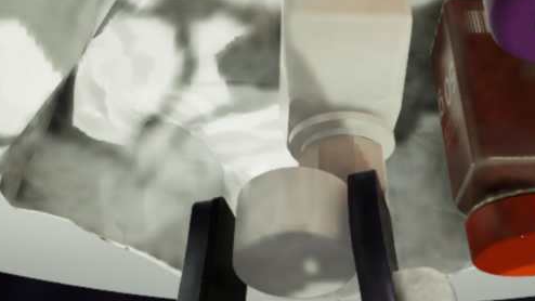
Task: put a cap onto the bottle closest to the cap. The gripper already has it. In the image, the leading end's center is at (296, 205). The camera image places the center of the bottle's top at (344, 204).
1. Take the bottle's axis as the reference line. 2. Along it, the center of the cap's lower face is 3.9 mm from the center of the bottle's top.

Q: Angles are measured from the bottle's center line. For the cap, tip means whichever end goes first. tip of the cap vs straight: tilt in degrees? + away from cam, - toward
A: +12°
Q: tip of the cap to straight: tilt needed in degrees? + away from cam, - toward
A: -12°
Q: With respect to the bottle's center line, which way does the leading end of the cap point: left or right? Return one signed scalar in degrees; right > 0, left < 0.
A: 0
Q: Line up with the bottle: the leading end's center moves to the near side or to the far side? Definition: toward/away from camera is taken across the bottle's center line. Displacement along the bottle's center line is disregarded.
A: Far side
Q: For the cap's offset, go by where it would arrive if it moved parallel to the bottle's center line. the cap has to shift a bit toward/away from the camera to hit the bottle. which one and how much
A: away, 8.0 mm
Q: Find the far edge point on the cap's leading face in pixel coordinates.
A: (298, 239)
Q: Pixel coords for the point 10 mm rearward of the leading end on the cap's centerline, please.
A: (295, 238)
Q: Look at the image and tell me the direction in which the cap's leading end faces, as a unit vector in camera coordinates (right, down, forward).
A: [0.00, -0.69, 0.72]
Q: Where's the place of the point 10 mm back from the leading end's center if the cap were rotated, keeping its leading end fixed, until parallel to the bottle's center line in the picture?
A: (296, 243)
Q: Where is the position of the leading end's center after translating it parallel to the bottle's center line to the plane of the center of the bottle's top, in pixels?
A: (296, 191)
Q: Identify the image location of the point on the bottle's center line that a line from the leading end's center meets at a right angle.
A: (344, 217)
